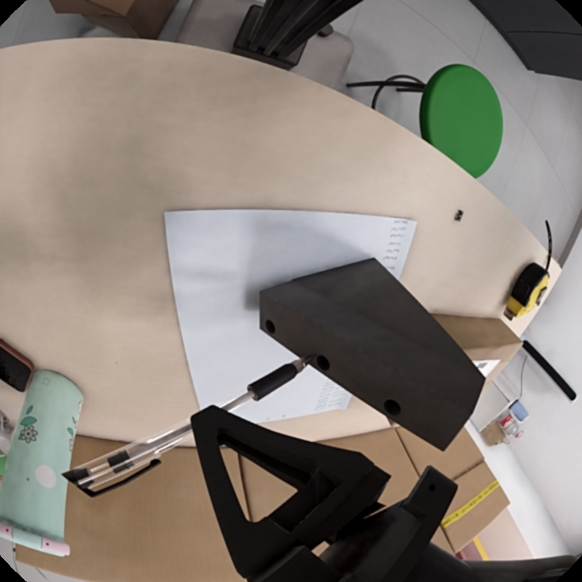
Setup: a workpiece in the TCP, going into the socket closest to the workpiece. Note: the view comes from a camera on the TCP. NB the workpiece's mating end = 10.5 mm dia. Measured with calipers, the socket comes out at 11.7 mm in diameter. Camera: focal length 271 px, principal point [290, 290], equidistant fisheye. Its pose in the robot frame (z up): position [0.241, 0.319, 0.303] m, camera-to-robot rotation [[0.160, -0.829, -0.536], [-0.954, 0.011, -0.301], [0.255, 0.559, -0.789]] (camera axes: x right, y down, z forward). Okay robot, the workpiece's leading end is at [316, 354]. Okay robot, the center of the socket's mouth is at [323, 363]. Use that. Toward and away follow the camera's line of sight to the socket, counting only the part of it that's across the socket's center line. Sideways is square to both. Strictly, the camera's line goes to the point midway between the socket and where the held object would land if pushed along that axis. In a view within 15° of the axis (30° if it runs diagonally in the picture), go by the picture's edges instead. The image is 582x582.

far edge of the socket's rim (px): [318, 365]
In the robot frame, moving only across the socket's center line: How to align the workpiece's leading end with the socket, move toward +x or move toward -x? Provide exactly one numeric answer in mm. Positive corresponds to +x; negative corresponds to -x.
-3.0
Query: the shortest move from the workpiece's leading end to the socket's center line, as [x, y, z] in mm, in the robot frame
[-3.0, -3.1, 5.9]
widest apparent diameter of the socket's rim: 18 px
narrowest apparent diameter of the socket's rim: 11 px
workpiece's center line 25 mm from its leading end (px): [289, 371]
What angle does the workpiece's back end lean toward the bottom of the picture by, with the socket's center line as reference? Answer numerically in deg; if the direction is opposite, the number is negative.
1
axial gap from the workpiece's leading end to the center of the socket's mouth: 0.4 mm
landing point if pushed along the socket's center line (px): [316, 353]
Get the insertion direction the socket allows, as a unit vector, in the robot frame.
[0.00, -0.89, -0.46]
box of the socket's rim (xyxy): [316, 355, 330, 370]
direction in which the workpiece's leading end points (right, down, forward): [0.72, -0.28, 0.64]
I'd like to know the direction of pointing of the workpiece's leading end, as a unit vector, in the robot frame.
[0.00, -0.88, -0.48]
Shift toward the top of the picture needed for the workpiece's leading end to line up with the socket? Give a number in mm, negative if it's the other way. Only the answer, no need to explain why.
-7.3
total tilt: 1°
